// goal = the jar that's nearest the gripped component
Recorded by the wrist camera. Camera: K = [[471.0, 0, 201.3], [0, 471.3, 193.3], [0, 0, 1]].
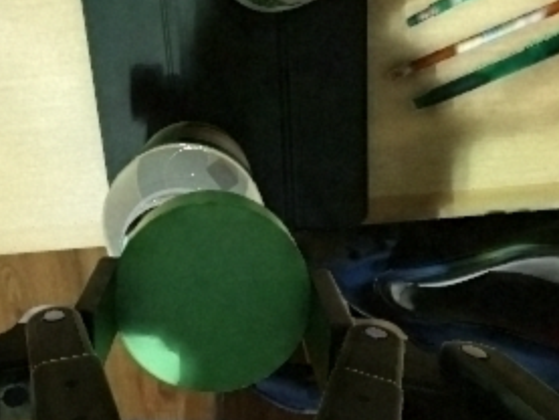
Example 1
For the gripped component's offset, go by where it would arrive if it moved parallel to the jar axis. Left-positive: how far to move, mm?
13 mm
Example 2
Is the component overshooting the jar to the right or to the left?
right
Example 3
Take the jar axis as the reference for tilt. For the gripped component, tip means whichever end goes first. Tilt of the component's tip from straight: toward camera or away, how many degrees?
Away, 5°
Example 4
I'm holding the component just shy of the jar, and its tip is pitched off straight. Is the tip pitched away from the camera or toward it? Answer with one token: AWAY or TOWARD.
AWAY
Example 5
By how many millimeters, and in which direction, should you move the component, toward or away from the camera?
10 mm away from the camera
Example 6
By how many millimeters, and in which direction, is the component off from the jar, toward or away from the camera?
10 mm toward the camera
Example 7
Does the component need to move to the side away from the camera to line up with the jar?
Yes
